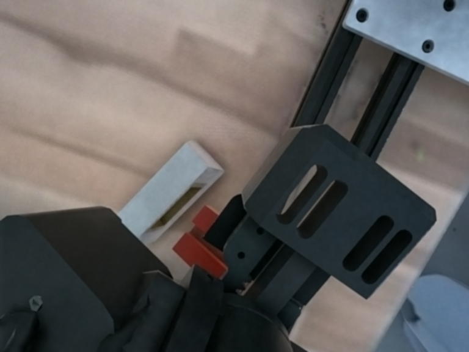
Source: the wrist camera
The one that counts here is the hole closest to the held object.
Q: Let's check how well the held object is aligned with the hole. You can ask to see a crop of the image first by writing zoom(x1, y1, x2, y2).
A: zoom(110, 170, 250, 310)
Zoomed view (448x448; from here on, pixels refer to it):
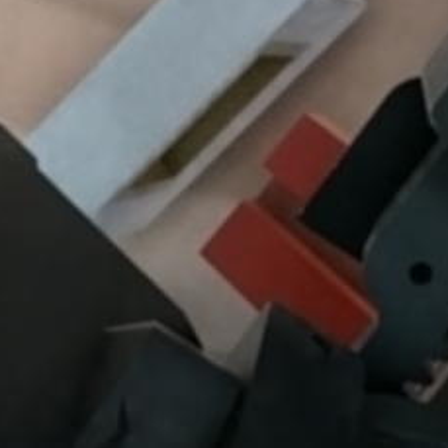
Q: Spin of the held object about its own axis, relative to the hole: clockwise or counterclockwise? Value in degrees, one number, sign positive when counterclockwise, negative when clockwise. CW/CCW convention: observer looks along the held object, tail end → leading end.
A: -8
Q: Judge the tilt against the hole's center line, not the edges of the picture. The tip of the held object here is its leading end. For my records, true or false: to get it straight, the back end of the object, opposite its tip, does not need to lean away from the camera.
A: False
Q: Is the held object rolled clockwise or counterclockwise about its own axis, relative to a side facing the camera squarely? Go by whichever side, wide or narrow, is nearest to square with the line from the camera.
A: Counterclockwise
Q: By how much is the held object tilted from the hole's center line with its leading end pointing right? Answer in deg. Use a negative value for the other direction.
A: -8
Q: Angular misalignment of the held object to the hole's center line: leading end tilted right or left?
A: Left
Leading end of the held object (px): (262, 179)
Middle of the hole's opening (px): (214, 120)
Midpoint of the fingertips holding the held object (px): (372, 261)
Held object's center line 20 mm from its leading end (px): (324, 234)
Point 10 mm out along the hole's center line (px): (240, 151)
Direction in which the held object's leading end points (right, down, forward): [-0.77, -0.60, 0.23]
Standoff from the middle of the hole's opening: 18.4 mm
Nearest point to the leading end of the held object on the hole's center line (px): (262, 178)
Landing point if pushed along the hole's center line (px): (213, 121)
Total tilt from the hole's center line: 9 degrees
